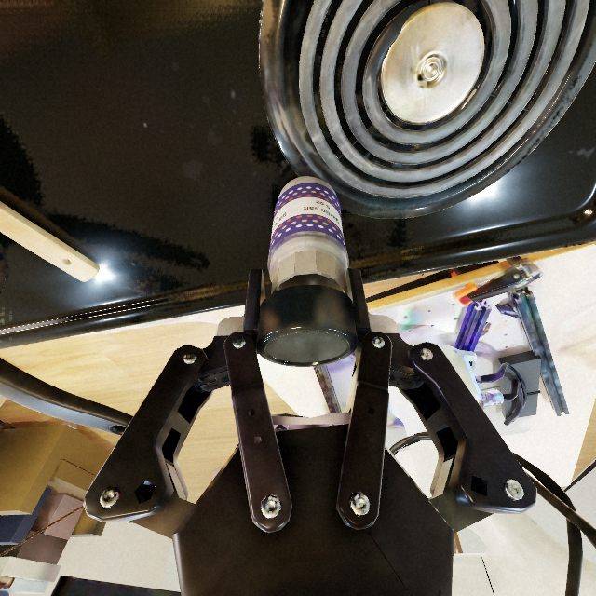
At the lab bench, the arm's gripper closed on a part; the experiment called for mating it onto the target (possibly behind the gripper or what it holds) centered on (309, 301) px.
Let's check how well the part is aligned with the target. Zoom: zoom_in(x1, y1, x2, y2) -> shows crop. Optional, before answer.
zoom_in(200, 230, 350, 380)
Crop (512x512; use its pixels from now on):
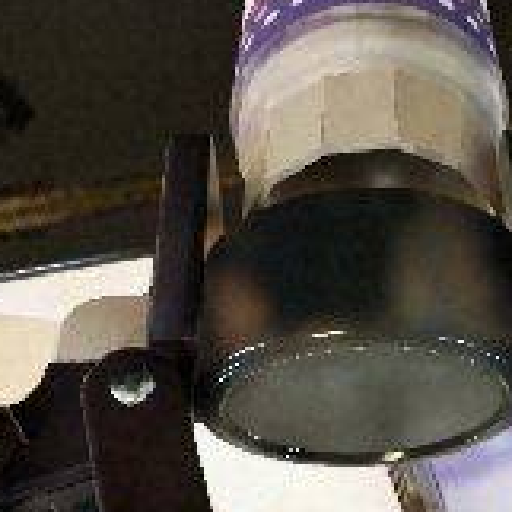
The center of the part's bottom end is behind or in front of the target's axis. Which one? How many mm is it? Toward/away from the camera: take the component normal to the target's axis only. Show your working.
Leading end at (364, 271), target at (373, 244)
Gap along the axis ≈ 7.9 mm
Pushed straight on, it lands at (363, 233)
Its miss has a component of 11.4 px toward the viewer
Scale that way ≈ 4.95 px/mm
Offset = 11.4 / 4.95 = 2.3 mm
Answer: 2.3 mm in front
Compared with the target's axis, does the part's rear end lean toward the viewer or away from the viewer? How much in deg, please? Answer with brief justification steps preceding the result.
If it were straight, the part would be seen about 45° from end-on
It's seen about 60° from end-on
Its rear end leans 60 - 45 = 15° away from the viewer, so its leading end points toward the viewer
Answer: 15° away
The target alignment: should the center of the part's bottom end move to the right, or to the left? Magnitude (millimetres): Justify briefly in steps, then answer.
Leading end at (364, 271), target at (373, 244)
Gap along the axis ≈ 7.9 mm
Pushed straight on, it lands at (363, 233)
Its miss has a component of 10.0 px to the left
Scale that way ≈ 6.83 px/mm
Offset = 10.0 / 6.83 = 1.5 mm
Answer: 1.5 mm right
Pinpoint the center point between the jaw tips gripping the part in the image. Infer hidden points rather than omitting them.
(357, 164)
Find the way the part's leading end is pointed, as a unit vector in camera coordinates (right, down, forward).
[0.00, -0.84, 0.54]
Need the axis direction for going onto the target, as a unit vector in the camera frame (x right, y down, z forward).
[0.01, -0.68, 0.73]
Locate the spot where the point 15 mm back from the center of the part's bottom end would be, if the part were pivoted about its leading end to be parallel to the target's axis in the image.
(365, 353)
